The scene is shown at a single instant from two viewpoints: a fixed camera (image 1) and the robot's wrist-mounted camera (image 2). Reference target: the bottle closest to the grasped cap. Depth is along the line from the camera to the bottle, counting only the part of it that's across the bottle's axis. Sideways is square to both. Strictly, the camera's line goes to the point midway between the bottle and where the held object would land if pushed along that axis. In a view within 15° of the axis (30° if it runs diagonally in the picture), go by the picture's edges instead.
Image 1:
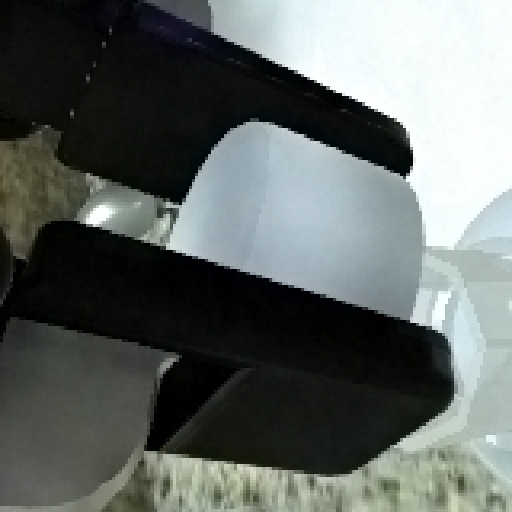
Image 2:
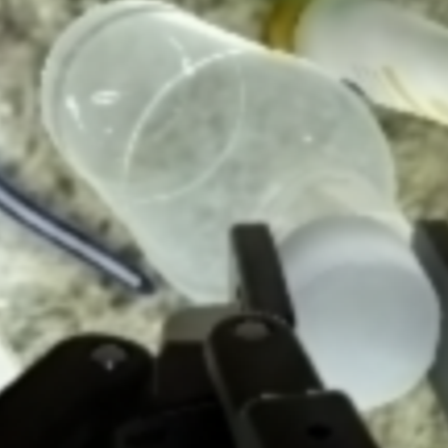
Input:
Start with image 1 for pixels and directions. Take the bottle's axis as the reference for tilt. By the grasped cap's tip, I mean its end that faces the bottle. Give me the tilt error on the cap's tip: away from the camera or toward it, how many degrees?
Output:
Toward the camera, 10°

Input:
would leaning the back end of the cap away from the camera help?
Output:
no

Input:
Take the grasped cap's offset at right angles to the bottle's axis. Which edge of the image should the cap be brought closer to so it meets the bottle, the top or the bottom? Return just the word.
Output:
bottom

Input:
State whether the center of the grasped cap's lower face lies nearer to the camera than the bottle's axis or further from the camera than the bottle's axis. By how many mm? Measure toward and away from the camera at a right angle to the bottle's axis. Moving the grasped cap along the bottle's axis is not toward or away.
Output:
4.9 mm further
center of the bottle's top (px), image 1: [405, 345]
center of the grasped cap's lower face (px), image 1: [351, 286]
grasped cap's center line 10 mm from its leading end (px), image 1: [275, 262]
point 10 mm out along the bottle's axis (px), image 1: [338, 348]
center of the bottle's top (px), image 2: [369, 269]
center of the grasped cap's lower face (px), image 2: [339, 288]
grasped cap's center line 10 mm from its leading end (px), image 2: [350, 315]
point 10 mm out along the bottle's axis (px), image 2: [396, 290]
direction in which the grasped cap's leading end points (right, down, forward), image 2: [0.04, -0.37, 0.93]
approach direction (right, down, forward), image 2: [-0.25, -0.33, 0.91]
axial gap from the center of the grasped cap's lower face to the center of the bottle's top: 4.3 mm
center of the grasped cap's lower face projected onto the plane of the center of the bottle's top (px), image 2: [328, 279]
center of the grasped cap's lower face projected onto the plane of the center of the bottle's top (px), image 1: [378, 287]

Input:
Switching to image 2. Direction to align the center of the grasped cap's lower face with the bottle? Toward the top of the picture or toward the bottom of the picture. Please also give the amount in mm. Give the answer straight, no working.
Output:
6.2 mm up

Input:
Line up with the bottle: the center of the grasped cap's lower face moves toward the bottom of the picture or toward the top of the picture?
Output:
up

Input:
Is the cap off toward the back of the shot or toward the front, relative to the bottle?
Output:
Toward the front

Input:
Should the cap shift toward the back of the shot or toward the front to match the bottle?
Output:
Toward the back
